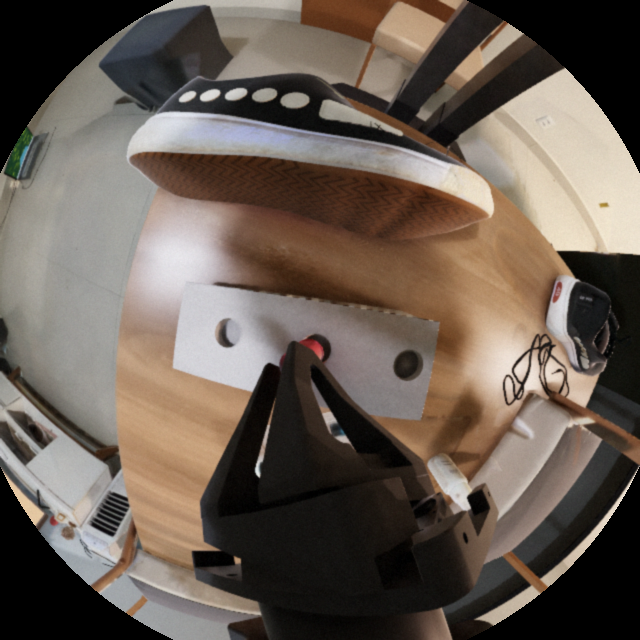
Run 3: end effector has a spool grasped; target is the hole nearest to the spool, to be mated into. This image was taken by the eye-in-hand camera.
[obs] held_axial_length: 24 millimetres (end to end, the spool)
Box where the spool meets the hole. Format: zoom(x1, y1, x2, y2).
zoom(240, 310, 340, 410)
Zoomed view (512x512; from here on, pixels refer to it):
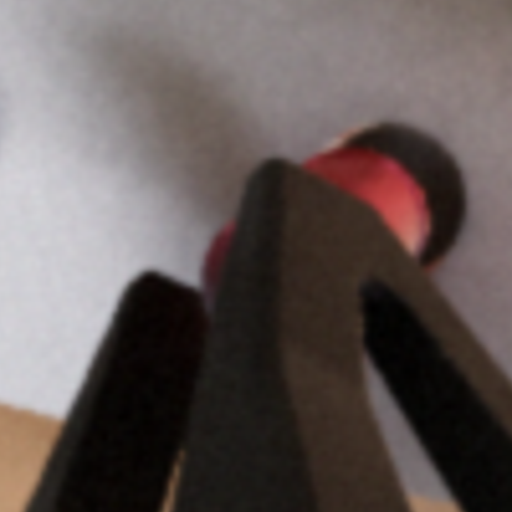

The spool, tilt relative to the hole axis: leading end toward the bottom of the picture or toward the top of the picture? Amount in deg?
Hard to tell from this view: somewhere between 61 degrees up and 5 degrees down. A closer look or another angle would help.

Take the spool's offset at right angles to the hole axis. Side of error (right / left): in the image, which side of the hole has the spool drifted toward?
Left

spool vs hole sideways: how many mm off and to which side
2.7 mm, left

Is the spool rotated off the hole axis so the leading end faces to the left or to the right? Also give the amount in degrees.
Can't tell exactly from this view: probably between 44 degrees left and 21 degrees right. A closer look or another angle would help.

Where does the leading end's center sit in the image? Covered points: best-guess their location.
[355, 218]

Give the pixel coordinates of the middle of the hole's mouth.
[383, 204]

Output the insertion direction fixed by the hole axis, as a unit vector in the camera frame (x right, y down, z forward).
[0.08, 0.06, 0.99]

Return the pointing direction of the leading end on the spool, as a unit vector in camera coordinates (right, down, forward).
[0.27, -0.20, 0.94]

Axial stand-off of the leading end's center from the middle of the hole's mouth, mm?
Unclear when looking along the axis: roughly 0 to 11 mm. A side view would settle it.
